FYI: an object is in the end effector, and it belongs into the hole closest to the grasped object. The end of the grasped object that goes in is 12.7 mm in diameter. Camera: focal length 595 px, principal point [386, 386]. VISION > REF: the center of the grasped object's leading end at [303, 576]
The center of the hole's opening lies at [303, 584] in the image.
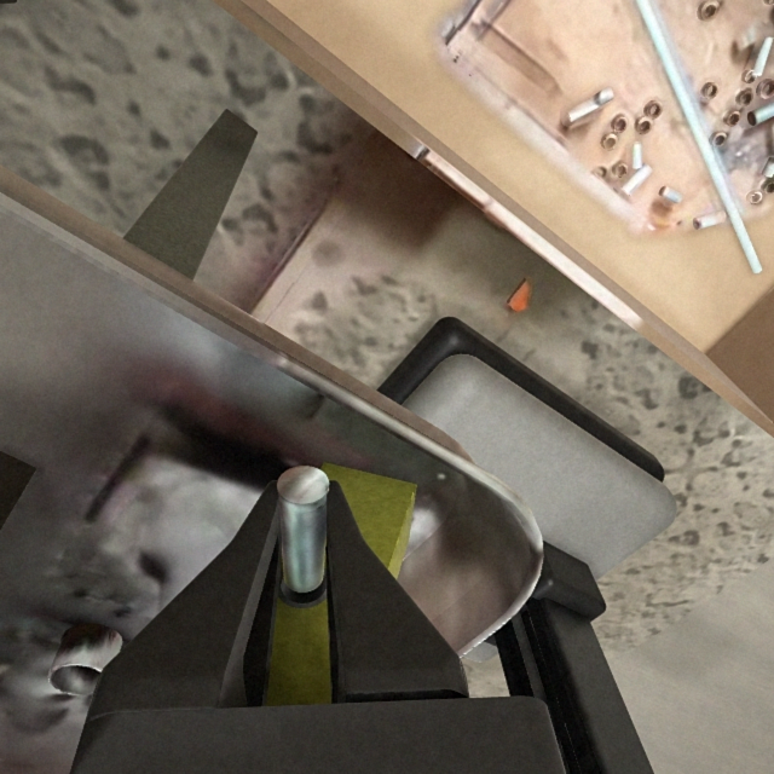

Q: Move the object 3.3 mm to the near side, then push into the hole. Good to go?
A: Not yet. That move goes the wrong way. Tilt the object's rear end 4° to the far side, pivoting on its leading end. Move the object 3.3 mm to the far side. Then slide it straight in.
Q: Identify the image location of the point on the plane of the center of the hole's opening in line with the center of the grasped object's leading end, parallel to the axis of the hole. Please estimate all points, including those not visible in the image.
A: [303, 592]
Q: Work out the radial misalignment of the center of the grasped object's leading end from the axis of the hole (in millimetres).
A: 3.3 mm
